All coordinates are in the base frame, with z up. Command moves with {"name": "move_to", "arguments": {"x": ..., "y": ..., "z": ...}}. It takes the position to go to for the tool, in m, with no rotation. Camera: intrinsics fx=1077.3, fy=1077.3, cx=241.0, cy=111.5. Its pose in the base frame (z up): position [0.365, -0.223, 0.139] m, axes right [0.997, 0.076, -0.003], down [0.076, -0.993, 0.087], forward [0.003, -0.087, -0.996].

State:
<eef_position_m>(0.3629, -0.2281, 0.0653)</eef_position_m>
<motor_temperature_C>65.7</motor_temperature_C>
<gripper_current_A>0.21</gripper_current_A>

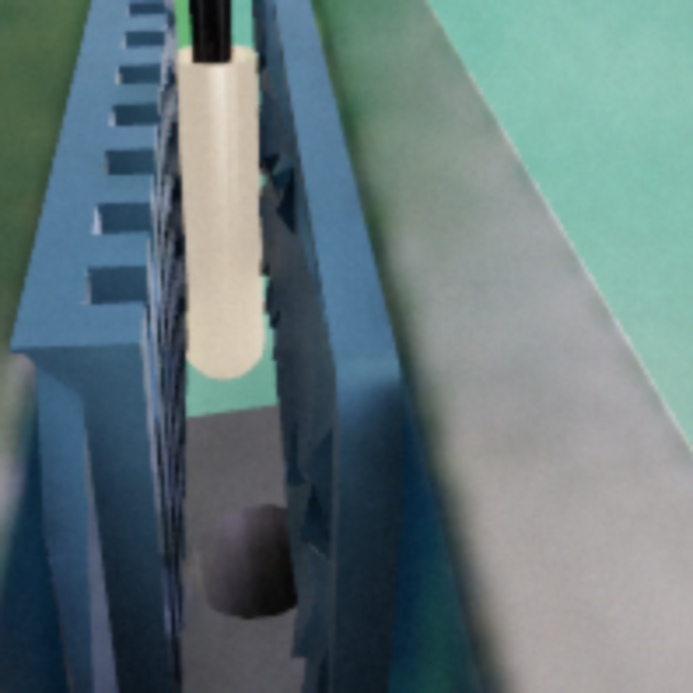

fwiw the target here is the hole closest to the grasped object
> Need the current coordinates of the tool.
(0.3629, -0.2281, 0.0653)
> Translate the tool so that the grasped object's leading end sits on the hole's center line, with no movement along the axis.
{"name": "move_to", "arguments": {"x": 0.3629, "y": -0.2278, "z": 0.0644}}
